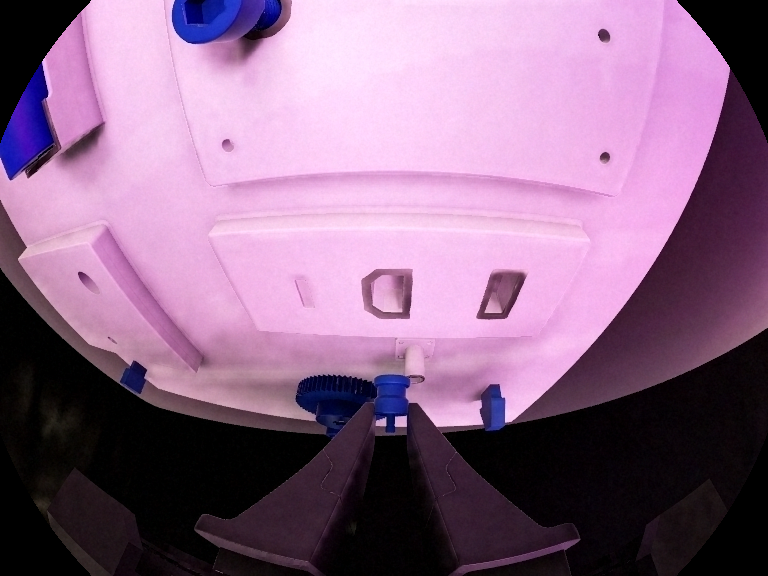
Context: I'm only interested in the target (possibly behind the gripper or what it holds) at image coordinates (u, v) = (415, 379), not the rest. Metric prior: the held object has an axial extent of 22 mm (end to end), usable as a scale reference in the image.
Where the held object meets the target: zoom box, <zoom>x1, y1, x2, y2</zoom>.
<zoom>320, 330, 450, 460</zoom>
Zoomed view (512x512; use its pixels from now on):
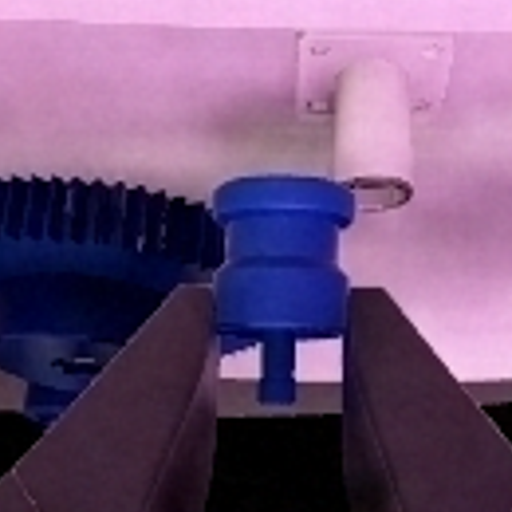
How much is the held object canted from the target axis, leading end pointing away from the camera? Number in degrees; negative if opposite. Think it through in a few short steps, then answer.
If it were straight, the held object would be seen about 65° from end-on
It's seen about 76° from end-on
Its tail end leans 76 - 65 = 11° further from the camera, so its leading end points nearer to the camera
Final answer: -11
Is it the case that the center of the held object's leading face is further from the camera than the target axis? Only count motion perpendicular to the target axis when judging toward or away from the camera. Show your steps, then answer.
Leading end at (284, 190), target at (374, 196)
Gap along the axis ≈ 2.1 mm
Pushed straight on, it lands at (284, 172)
Its miss has a component of 23.9 px nearer to the camera
Scale that way ≈ 3.96 px/mm
Offset = 23.9 / 3.96 = 6.0 mm
Final answer: no
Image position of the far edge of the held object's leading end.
(286, 207)
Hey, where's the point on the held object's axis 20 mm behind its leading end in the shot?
(277, 382)
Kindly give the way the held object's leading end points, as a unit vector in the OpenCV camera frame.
[0.04, -0.84, 0.54]
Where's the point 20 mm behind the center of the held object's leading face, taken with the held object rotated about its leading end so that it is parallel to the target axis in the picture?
(277, 376)
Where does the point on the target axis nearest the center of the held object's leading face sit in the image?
(374, 214)
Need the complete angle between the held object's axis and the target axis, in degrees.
10°
